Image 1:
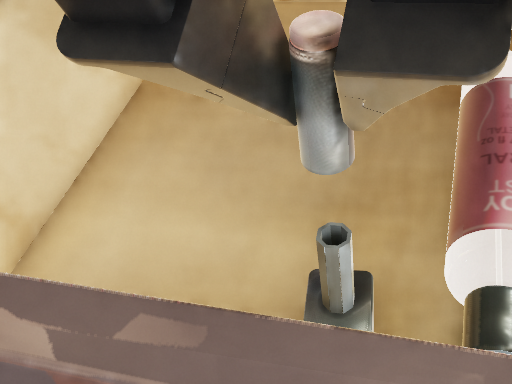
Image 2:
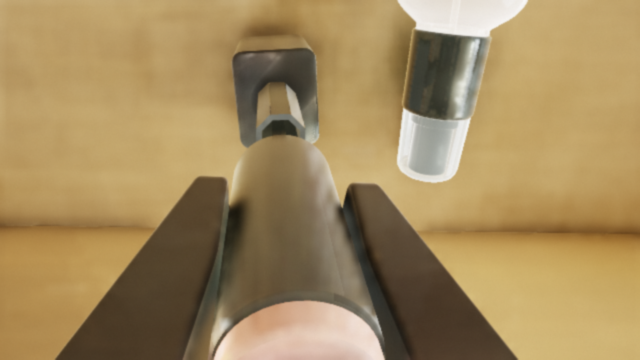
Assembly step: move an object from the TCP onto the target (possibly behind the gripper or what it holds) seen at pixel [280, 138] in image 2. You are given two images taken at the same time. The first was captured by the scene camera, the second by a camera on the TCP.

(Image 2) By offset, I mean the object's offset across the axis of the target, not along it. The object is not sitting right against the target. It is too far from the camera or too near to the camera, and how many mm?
Too near to the camera, by 3 mm.
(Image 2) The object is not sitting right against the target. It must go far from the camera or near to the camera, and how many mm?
Far from the camera, by 3 mm.
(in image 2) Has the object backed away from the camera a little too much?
No
